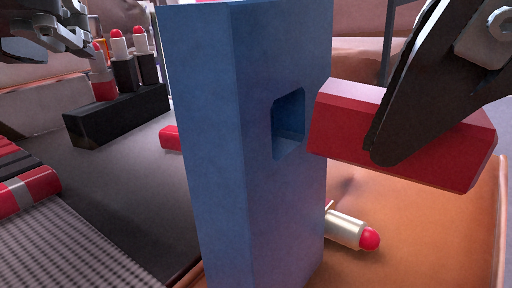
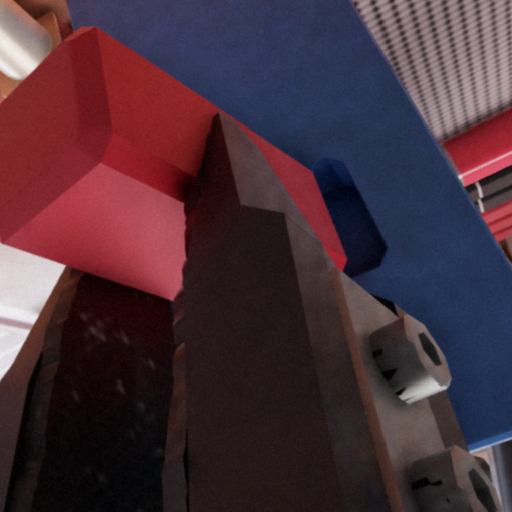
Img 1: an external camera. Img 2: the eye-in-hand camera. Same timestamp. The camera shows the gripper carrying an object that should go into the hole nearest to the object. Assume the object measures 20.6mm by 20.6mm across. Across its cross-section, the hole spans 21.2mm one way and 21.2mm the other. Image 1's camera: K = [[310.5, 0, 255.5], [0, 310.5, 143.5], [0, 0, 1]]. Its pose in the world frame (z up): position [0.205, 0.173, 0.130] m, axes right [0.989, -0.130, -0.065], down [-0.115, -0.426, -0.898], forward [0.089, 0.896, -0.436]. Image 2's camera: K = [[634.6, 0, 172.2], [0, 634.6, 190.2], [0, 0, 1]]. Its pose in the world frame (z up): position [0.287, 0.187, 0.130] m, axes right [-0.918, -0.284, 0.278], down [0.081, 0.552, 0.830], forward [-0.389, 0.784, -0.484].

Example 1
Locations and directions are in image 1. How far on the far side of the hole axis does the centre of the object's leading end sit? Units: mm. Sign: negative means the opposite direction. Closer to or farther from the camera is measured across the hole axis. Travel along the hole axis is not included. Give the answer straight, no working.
2
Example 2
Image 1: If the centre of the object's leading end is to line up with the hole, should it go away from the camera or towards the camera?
towards
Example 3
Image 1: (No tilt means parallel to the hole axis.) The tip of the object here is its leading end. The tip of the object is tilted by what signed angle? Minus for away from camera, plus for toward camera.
+17°
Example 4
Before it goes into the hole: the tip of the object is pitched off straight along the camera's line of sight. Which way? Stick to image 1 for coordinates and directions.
Toward the lens
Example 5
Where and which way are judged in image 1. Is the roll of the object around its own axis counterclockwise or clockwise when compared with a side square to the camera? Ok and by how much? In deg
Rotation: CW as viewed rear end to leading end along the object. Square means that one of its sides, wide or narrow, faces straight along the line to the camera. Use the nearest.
23 deg counterclockwise
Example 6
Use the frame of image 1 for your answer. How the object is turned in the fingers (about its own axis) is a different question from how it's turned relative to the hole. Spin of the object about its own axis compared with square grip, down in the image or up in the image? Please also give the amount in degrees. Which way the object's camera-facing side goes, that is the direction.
2 deg up
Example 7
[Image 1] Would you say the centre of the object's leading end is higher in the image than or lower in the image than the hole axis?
higher
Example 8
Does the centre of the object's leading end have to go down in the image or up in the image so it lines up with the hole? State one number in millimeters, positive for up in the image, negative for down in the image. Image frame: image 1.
-5
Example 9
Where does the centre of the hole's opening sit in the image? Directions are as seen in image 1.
x=289, y=123
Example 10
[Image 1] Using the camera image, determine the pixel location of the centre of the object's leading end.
x=318, y=114
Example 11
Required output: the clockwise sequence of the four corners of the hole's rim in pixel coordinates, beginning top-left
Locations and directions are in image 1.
x=269, y=102, x=305, y=84, x=304, y=140, x=272, y=164
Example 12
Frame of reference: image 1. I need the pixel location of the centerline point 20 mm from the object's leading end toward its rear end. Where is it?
x=382, y=129
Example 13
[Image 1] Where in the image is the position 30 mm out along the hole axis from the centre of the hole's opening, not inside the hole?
x=380, y=143
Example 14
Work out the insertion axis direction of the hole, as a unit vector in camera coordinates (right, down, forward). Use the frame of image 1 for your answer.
[-0.79, -0.22, 0.57]
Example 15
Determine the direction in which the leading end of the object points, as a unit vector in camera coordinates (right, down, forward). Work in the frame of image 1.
[-0.92, -0.26, 0.30]
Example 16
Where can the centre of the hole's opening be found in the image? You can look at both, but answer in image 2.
x=305, y=230
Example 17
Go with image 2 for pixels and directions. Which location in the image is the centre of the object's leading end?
x=274, y=246
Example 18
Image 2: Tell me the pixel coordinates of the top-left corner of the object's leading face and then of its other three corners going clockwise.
x=212, y=225, x=308, y=160, x=353, y=272, x=240, y=333
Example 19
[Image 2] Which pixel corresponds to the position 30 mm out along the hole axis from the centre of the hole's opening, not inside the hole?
x=241, y=165
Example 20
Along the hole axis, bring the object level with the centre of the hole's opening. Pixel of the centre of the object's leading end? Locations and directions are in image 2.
x=290, y=259
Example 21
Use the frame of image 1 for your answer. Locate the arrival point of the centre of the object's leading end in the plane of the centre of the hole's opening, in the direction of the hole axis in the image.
x=295, y=110
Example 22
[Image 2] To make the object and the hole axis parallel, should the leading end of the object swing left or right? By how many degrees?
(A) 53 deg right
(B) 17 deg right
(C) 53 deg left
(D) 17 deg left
D
